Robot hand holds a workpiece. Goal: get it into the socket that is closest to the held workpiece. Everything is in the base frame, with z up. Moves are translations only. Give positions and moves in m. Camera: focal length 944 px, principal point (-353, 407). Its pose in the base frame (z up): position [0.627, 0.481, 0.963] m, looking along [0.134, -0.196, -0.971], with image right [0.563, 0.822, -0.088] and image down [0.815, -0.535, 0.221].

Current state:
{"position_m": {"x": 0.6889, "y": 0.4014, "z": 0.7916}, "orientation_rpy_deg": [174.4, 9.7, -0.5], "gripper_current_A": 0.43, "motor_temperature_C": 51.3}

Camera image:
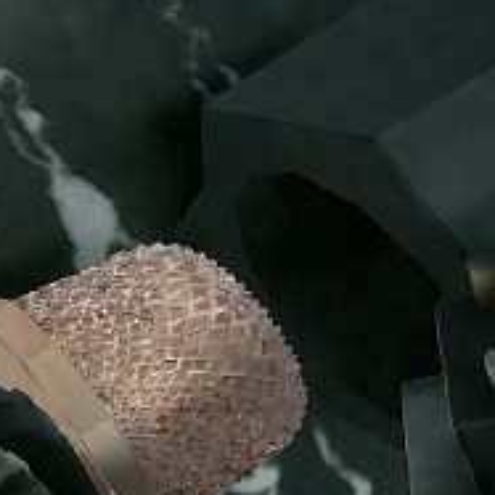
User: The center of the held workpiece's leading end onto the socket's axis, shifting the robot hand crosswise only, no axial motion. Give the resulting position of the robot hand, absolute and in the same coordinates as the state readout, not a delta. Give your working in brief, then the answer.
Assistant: Now at {"x": 0.6889, "y": 0.4014, "z": 0.7916}
Move by {"x": 0.0086, "y": 0.0000, "z": -0.0066}
x: 0.6889 + 0.0086 = 0.6975
y: 0.4014 + 0.0000 = 0.4014
z: 0.7916 - 0.0066 = 0.7850
=> {"x": 0.6975, "y": 0.4014, "z": 0.7850}
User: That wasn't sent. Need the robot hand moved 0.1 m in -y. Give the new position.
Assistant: {"x": 0.6889, "y": 0.3014, "z": 0.7916}
